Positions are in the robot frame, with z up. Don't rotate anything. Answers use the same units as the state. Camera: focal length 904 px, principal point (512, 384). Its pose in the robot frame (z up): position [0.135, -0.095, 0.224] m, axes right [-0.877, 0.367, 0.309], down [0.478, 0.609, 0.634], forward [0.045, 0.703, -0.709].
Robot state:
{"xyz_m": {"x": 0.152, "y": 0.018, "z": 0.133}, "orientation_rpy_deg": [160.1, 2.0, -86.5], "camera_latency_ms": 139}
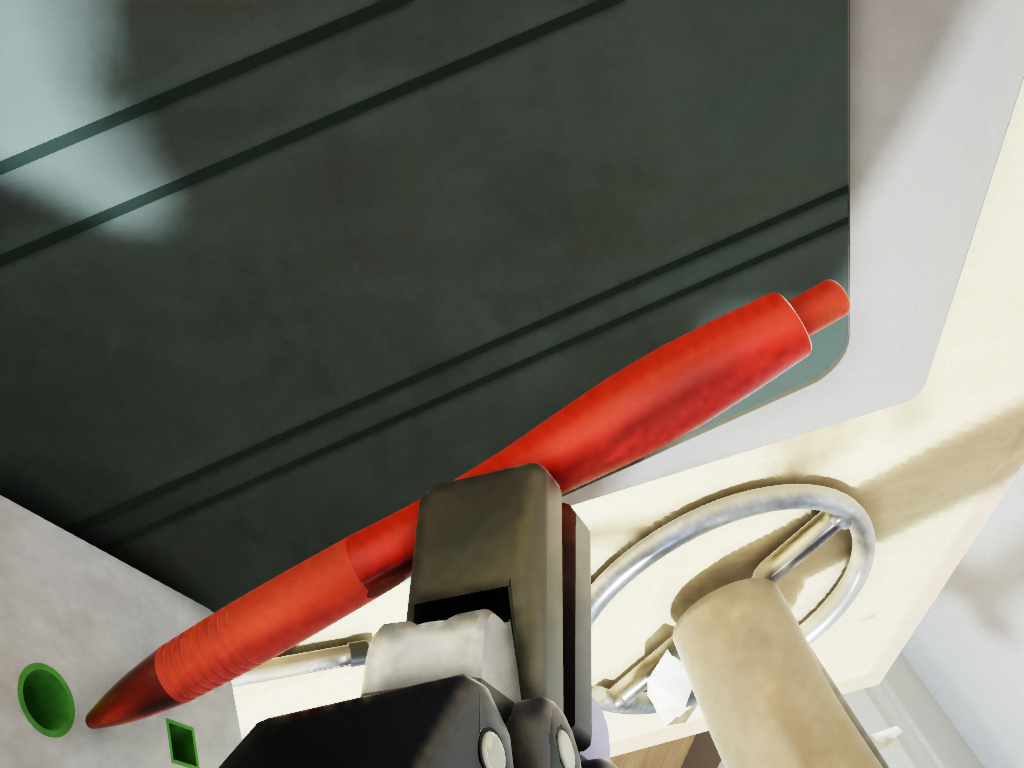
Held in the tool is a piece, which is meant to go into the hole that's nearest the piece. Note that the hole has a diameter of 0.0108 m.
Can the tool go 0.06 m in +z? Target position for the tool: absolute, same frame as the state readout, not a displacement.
{"x": 0.152, "y": 0.018, "z": 0.193}
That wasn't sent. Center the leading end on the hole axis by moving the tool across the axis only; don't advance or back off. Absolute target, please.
{"x": 0.152, "y": 0.011, "z": 0.130}
